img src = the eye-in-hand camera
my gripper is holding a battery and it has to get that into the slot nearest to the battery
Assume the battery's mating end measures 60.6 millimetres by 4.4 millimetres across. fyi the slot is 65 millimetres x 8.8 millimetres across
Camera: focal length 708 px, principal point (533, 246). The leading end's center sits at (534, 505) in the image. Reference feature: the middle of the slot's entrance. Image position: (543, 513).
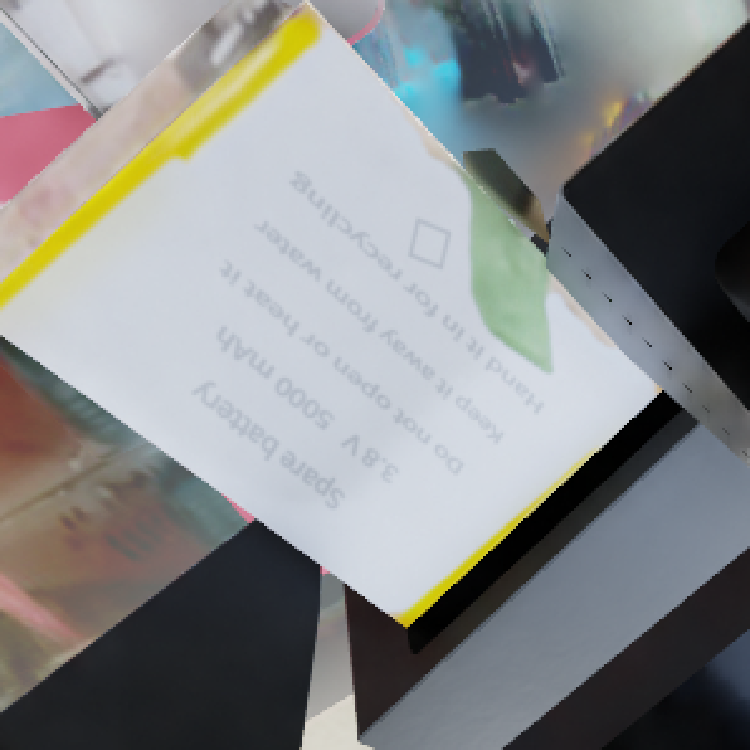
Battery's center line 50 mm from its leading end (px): (320, 315)

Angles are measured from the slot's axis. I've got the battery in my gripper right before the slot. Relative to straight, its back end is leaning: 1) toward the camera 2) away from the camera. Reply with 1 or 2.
2

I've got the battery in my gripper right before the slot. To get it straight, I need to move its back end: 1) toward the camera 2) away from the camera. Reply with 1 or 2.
1
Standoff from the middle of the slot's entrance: 3.0 mm

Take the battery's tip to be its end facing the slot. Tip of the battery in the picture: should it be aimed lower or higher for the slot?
higher

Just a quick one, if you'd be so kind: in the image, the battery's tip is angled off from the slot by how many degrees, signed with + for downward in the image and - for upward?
+3°
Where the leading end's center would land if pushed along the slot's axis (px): (545, 513)
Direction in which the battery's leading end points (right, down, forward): [0.64, 0.69, 0.35]
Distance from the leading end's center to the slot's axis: 0.5 mm
